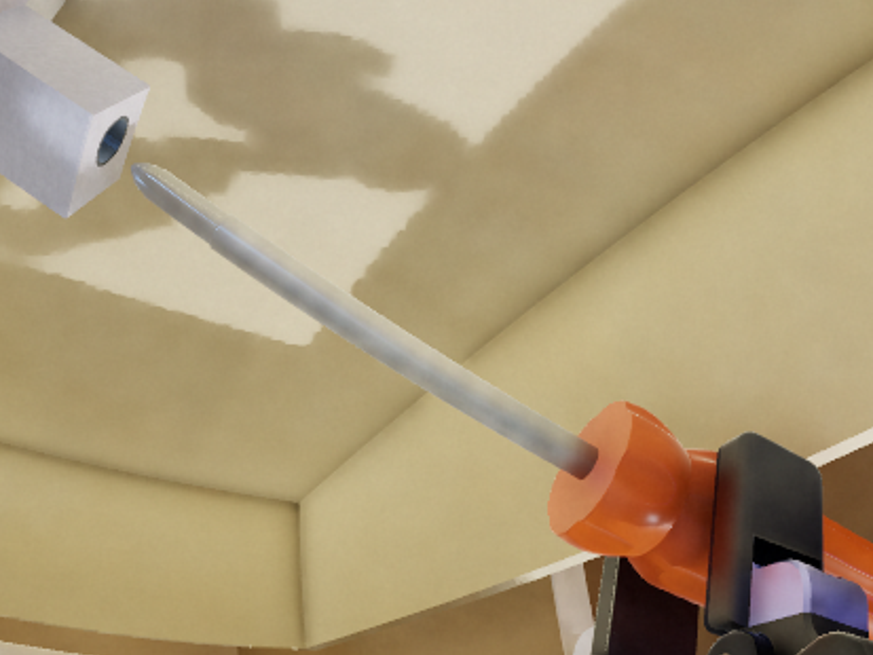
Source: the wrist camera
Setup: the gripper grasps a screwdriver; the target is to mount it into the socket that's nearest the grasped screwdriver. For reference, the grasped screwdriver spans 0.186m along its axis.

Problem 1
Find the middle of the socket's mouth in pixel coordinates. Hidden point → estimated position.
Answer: (112, 141)
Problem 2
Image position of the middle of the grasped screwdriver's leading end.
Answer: (132, 166)
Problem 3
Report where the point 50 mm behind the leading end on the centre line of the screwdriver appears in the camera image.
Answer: (352, 320)
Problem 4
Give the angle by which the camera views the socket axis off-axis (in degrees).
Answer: 66.6°
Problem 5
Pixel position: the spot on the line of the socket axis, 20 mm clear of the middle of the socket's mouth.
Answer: (194, 193)
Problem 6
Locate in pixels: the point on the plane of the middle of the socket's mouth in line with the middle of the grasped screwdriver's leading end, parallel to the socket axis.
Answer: (103, 147)
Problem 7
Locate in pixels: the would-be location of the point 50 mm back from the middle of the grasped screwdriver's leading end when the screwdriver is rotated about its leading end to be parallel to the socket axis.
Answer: (362, 304)
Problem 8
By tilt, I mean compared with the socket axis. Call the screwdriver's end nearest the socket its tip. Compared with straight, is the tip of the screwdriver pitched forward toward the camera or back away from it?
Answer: The tip is pitched back away from the camera.
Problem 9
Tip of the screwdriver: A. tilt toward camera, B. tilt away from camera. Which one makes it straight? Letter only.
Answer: A
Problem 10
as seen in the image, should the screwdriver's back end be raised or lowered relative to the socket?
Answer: it should be raised.
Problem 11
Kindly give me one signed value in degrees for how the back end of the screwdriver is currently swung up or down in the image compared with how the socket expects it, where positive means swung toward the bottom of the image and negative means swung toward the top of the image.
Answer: +3.7°
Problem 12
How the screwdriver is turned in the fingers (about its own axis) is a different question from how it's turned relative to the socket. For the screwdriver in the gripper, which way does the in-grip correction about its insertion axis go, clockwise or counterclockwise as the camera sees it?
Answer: counterclockwise
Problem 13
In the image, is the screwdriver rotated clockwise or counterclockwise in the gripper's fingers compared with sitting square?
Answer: clockwise
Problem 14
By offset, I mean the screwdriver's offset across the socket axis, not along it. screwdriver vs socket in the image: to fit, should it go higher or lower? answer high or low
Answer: high
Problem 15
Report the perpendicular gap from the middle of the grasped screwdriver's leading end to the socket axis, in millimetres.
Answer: 2.8 mm
